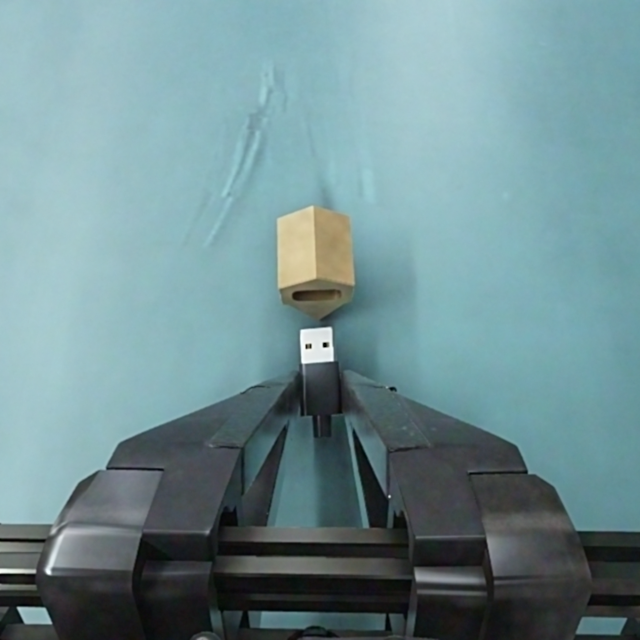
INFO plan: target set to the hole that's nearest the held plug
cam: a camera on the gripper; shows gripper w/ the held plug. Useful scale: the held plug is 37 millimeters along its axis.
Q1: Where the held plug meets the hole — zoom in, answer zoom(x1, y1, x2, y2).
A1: zoom(200, 240, 400, 440)
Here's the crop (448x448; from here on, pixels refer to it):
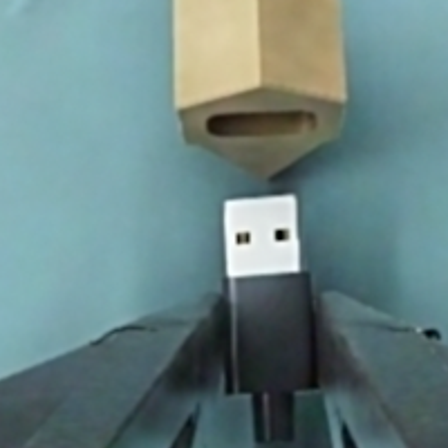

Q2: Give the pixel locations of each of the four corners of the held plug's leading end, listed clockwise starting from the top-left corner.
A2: [222, 202], [298, 195], [302, 201], [229, 207]

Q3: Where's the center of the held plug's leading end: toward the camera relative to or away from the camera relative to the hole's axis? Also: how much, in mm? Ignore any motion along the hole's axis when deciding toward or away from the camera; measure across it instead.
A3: Away, 8.1 mm

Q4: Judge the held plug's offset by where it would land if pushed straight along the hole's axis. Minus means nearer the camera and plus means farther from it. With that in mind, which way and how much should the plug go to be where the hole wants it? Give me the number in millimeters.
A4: -8.1 mm

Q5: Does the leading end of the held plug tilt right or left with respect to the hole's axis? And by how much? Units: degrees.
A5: Left, 0.6°

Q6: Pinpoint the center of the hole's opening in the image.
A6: [261, 124]

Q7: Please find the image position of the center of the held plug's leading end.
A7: [263, 201]

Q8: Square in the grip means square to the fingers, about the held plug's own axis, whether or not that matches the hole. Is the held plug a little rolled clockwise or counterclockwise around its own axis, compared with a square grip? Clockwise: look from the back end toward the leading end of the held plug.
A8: Counterclockwise

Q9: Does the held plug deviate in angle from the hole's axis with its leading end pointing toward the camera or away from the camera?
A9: Toward

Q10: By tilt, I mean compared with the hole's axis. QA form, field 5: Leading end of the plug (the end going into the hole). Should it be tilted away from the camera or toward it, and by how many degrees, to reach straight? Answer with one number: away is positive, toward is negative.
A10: 5.4°

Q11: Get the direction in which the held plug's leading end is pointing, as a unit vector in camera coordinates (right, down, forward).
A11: [-0.05, -0.97, 0.24]

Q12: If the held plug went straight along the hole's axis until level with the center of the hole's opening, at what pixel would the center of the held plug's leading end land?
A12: [260, 143]

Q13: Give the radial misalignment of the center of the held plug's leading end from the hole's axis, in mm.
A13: 8.1 mm
